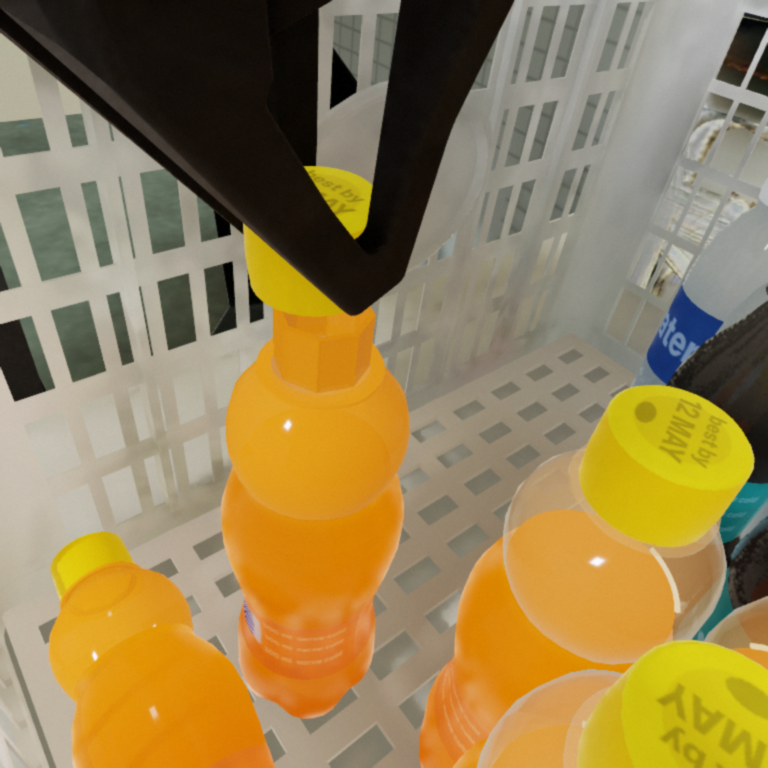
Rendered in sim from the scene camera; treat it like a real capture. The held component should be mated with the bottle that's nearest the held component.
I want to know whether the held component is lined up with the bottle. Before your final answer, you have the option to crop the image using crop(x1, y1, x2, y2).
crop(170, 150, 430, 410)
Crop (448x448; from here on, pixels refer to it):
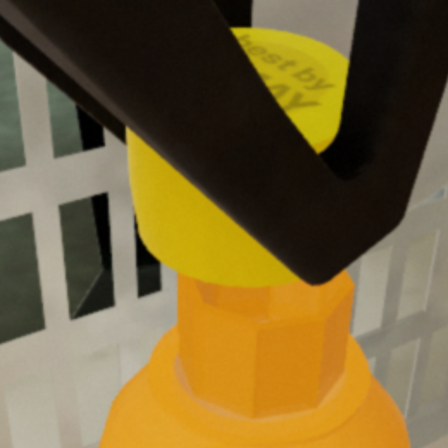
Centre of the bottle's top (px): [266, 275]
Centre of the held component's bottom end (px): [250, 218]
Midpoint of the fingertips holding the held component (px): [272, 193]
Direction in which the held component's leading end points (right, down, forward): [-0.06, 0.72, 0.69]
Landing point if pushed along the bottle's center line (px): [248, 278]
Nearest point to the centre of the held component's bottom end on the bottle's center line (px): [269, 215]
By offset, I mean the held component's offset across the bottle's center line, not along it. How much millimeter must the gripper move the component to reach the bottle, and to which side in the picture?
2.4 mm to the right
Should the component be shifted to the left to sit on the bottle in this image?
No
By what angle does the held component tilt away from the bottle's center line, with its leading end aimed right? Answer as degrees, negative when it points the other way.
3
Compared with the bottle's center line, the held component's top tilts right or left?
Left
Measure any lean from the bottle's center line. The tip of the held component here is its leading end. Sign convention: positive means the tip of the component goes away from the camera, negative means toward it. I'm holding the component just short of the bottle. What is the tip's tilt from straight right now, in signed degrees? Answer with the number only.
2
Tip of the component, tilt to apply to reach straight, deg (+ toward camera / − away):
2°
